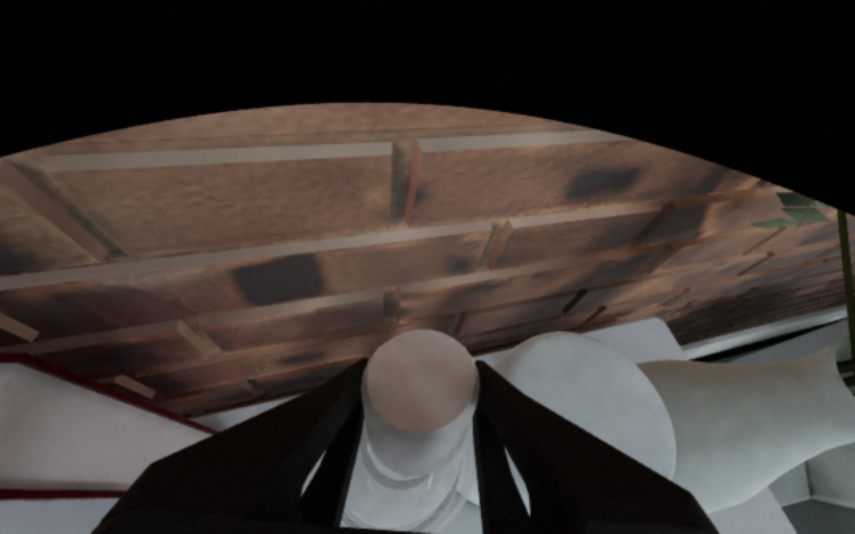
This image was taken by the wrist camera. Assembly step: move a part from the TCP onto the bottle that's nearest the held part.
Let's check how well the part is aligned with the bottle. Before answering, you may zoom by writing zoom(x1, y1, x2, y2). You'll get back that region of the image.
zoom(340, 350, 520, 530)
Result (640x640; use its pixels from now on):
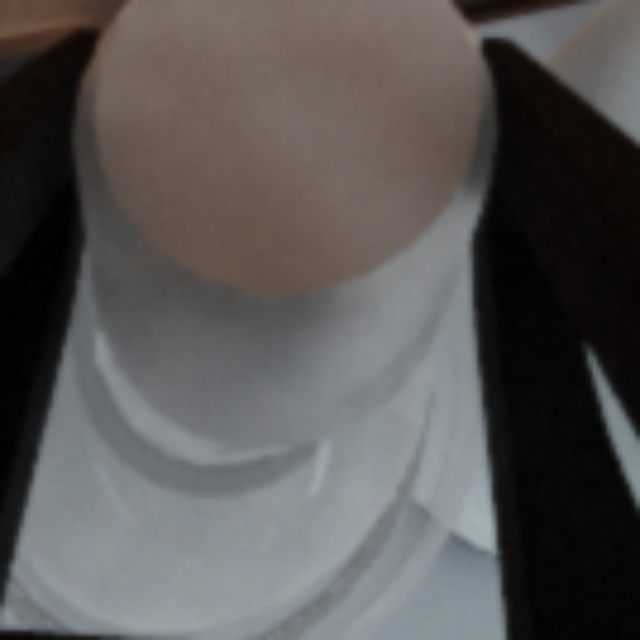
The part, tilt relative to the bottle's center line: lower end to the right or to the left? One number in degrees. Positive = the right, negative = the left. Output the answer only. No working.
4
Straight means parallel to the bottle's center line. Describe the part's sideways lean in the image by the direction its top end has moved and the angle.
Left, 4°
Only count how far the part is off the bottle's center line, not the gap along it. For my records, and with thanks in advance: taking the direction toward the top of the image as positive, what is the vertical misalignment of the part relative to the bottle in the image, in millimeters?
+2.2 mm
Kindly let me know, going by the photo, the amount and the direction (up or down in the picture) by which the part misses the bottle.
Up, 2.2 mm
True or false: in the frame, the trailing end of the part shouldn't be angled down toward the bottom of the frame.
False
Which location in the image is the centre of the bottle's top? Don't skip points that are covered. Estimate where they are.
(246, 276)
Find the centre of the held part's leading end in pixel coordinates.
(275, 240)
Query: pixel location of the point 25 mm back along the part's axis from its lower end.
(286, 117)
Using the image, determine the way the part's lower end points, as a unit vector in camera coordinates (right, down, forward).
[-0.06, 0.72, 0.69]
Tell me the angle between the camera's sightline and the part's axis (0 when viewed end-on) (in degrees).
23 degrees
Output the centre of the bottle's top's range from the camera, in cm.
14.4 cm
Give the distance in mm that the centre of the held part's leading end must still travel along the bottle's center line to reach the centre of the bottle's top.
Unclear when looking along the axis: roughly 6 to 21 mm. A side view would help.
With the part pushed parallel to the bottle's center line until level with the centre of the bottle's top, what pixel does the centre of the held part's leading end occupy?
(266, 254)
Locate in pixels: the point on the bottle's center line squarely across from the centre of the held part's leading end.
(254, 264)
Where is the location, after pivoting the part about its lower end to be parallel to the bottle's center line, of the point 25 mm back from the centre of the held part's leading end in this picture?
(310, 187)
